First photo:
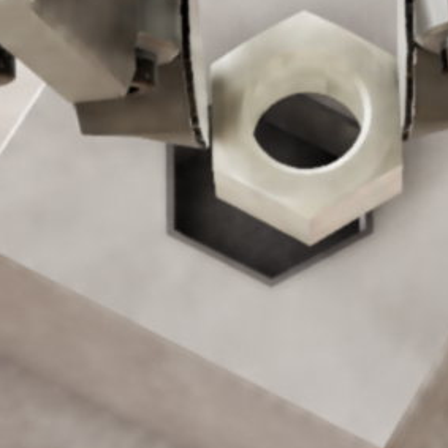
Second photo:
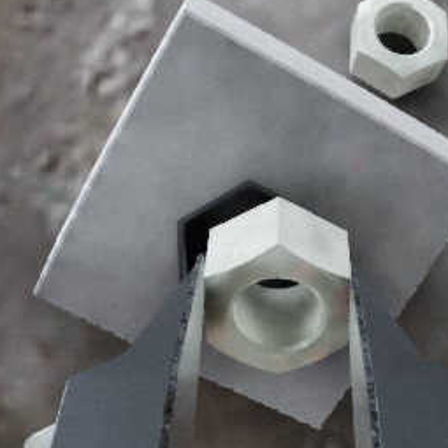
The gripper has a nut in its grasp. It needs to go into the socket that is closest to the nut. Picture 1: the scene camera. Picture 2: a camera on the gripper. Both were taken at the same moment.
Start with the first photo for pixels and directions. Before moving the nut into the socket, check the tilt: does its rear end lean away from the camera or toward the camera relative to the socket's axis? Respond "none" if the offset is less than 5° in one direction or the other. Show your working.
If it were straight, the nut would be seen about 27° from end-on
It's seen about 15° from end-on
Its rear end leans 27 - 15 = 12° toward the camera, so its leading end points away from the camera
Final answer: toward
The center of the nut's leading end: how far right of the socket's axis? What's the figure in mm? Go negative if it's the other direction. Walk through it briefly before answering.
Leading end at [308, 146], socket at [268, 180]
Gap along the axis ≈ 4.1 mm
Pushed straight in, it lands at [306, 163]
Its miss has a component of 35.4 px right
Scale that way ≈ 9.35 px/mm
Offset = 35.4 / 9.35 = 3.8 mm
Final answer: 3.8
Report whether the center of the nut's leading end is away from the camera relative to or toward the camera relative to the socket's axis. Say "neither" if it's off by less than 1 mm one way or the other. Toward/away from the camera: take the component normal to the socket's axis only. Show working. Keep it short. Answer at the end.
The first photo: leading end at [308, 146], socket at [268, 180]
The second photo: leading end at [278, 256], socket at [250, 258]
Let g be the gap along the axis, d the offset away from the first photo's camera, and s the offset to the right in the first photo
s ≈ 3.8 mm
In the first photo it looks 4.0 mm out along the axis: 0.45 g + 0.89 d - 0.01 s = 4.0
In the second photo it looks 0.0 mm out along the axis: 0.39 g - 0.91 d + 0.16 s = 0.0
Solving: g = 4.1 mm, d = 2.4 mm
Final answer: away
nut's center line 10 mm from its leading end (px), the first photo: [306, 121]
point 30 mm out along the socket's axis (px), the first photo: [281, 46]
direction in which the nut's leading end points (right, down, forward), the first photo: [-0.02, 0.29, 0.96]
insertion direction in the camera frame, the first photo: [-0.08, 0.49, 0.87]
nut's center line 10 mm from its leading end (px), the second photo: [277, 298]
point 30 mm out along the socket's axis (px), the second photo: [257, 354]
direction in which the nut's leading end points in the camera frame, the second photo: [-0.03, -0.55, 0.83]
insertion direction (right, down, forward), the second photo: [-0.10, -0.36, 0.93]
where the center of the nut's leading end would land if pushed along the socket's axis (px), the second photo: [276, 246]
